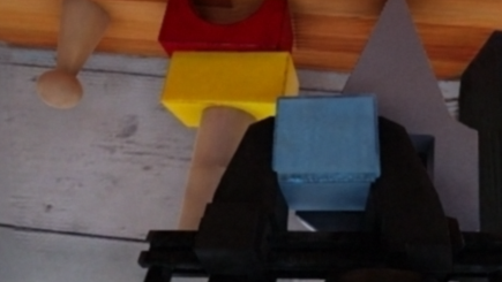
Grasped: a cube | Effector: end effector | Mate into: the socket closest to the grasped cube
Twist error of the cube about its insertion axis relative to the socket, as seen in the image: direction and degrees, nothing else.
counterclockwise 6°

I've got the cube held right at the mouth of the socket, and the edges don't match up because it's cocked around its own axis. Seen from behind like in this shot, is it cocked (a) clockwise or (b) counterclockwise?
b

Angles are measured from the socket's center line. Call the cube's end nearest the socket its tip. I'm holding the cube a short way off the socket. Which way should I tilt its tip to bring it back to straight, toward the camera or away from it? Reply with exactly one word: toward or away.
away

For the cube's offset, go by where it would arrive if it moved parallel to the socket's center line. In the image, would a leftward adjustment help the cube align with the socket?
No

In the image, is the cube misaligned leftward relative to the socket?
Yes

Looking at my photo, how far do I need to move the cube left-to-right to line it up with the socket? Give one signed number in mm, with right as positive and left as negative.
+21 mm

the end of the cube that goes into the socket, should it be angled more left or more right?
right

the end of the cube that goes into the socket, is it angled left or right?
left
